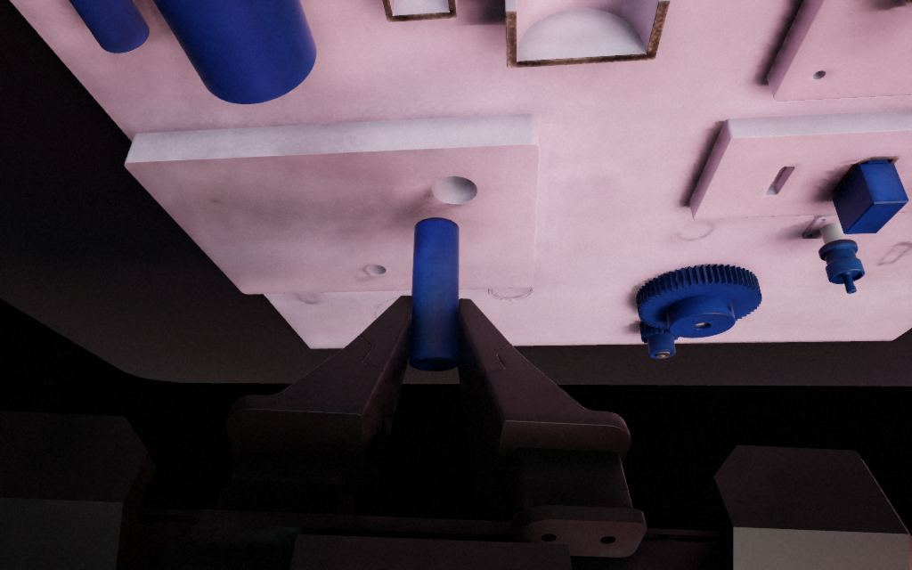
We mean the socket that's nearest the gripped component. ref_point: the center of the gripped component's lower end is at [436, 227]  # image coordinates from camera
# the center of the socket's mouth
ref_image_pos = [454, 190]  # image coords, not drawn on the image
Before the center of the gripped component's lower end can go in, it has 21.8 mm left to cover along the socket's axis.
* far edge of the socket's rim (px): [454, 203]
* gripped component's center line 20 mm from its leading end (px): [435, 280]
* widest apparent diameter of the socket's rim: 44 px
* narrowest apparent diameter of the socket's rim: 27 px
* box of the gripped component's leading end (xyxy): [414, 216, 459, 238]
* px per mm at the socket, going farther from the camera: 1.6
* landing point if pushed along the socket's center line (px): [439, 177]
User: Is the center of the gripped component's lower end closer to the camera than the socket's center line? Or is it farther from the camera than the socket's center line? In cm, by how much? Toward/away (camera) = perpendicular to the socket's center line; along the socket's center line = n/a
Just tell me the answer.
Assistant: 0.8 cm closer
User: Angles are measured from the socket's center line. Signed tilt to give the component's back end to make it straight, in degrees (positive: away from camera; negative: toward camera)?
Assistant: -4°
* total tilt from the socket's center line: 4°
